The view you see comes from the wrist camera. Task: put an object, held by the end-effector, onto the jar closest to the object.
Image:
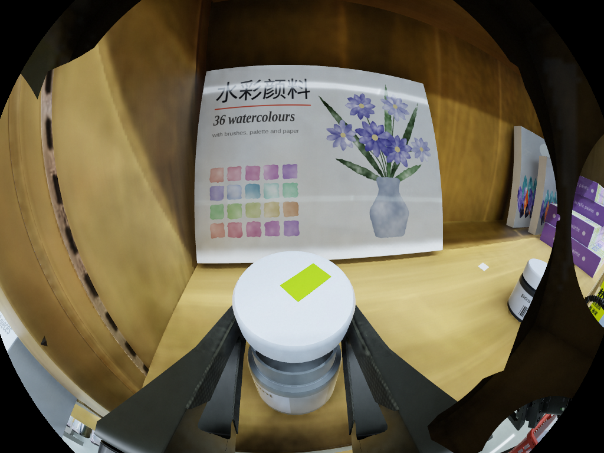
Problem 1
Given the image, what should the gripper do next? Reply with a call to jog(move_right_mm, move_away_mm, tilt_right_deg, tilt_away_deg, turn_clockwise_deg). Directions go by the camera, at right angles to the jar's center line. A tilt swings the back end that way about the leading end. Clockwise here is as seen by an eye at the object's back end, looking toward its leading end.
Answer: jog(-0.2, -0.7, -1, 12, 0)
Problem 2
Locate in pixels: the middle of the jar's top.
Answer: [293, 336]
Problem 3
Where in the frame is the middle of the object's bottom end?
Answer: [293, 311]
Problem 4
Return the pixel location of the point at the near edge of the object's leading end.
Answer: [295, 363]
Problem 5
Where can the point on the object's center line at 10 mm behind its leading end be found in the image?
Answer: [293, 297]
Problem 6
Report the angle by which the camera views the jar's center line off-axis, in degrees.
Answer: 38 degrees
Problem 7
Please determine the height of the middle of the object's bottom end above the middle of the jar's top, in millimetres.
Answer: 17.0 mm
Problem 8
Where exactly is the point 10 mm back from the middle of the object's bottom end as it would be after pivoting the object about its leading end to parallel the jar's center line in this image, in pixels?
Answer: [293, 293]
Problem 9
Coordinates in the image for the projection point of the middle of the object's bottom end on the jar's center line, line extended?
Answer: [293, 312]
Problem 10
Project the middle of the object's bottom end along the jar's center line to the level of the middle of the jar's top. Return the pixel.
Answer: [294, 335]
